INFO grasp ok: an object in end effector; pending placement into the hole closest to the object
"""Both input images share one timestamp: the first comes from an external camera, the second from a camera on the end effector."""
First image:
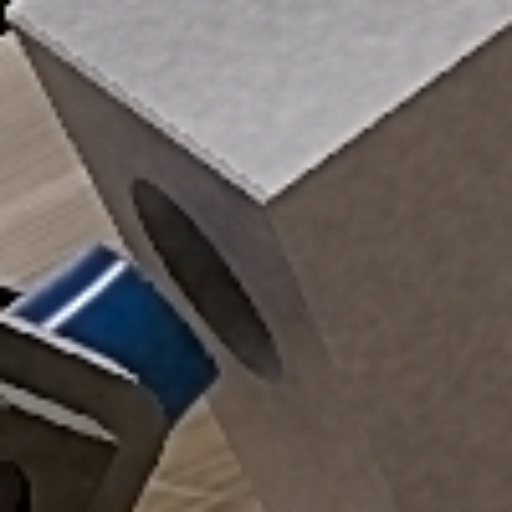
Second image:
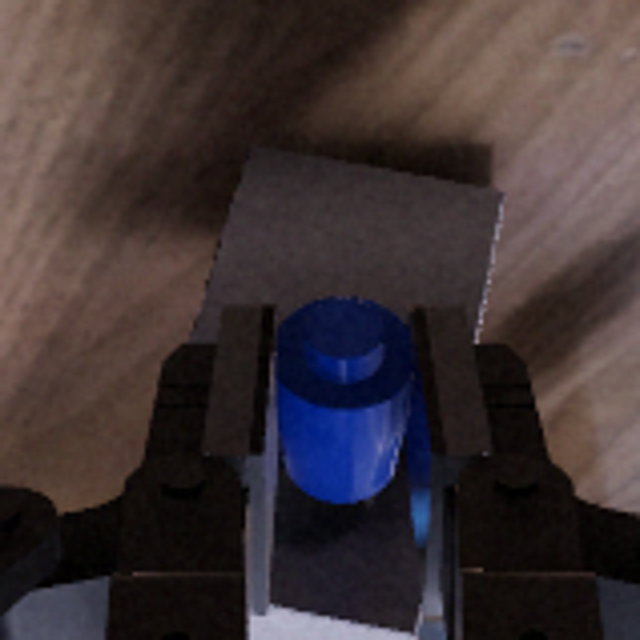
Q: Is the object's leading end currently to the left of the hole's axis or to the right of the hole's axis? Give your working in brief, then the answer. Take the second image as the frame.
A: Leading end at [340, 456], hole at [303, 479]
Gap along the axis ≈ 3.2 mm
Pushed straight in, it lands at [340, 467]
Its miss has a component of 36.7 px right
Scale that way ≈ 7.29 px/mm
Offset = 36.7 / 7.29 = 5.0 mm
Answer: right
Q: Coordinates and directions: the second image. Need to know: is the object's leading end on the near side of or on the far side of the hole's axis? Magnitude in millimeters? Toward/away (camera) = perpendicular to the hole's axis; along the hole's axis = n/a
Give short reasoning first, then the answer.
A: The second image: leading end at [340, 456], hole at [303, 479]
The first image: leading end at [159, 308], hole at [205, 282]
Let g be the gap along the axis, d the offset away from the second image's camera, and s the offset to the right in the second image
s ≈ 5.0 mm
In the second image it looks 3.1 mm out along the axis: 0.43 g + 0.9 d - 0.02 s = 3.1
In the first image it looks 4.3 mm out along the axis: 0.98 g + 0.1 d + 0.18 s = 4.3
Solving: g = 3.3 mm, d = 2.0 mm
Answer: far side, 2.0 mm
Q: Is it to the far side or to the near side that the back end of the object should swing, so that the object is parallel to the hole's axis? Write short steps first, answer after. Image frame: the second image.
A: If it were straight, the object would be seen about 26° from end-on
It's seen about 34° from end-on
Its back end leans 34 - 26 = 8° to the far side, so its leading end points to the near side
Answer: near side
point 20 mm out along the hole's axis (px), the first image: [4, 430]
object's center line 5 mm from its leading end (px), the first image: [115, 349]
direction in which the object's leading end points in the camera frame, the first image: [0.73, -0.68, -0.01]
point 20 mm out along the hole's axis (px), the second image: [303, 411]
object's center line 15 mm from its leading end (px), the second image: [342, 392]
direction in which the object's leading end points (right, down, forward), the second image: [-0.01, 0.59, 0.81]
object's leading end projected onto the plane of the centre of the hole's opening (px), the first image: [190, 285]
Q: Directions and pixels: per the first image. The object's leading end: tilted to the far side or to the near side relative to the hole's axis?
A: near side
